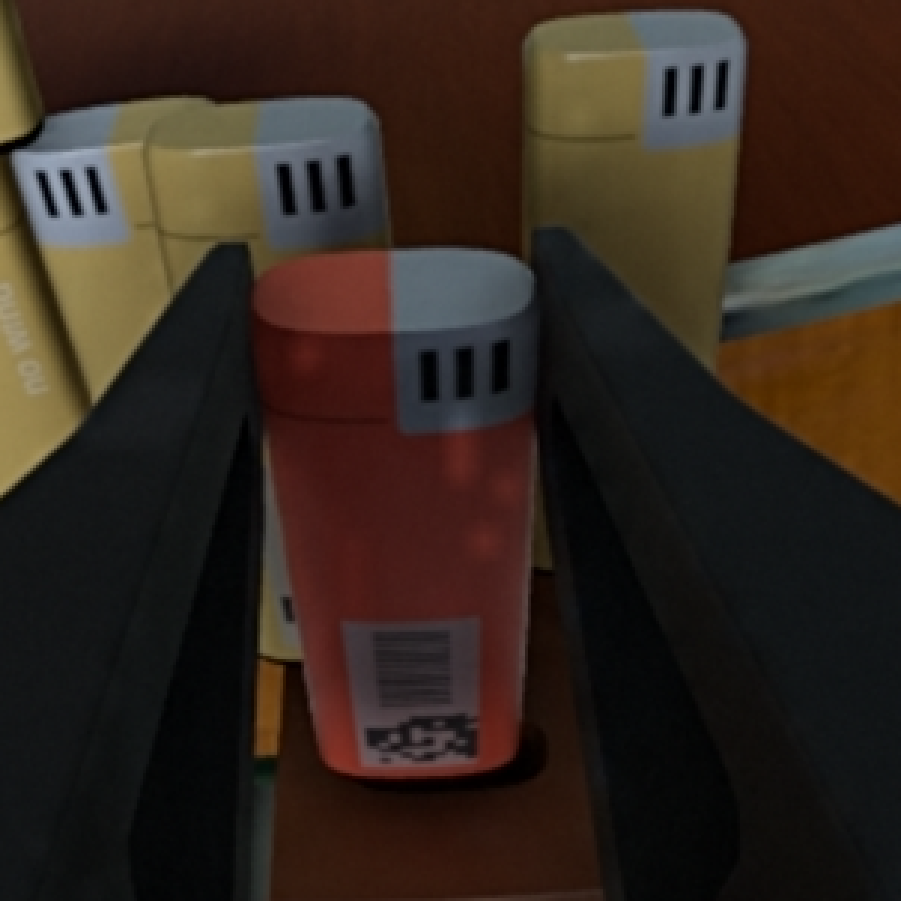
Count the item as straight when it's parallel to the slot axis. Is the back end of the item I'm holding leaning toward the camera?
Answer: Yes.
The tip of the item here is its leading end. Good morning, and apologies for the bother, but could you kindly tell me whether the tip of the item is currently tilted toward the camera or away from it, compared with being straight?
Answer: Away
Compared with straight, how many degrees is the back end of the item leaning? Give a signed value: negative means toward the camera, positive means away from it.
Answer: -6°
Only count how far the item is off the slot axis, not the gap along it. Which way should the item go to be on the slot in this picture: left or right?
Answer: right
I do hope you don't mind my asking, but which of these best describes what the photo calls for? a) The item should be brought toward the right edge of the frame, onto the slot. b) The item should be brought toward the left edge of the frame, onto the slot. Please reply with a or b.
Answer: a
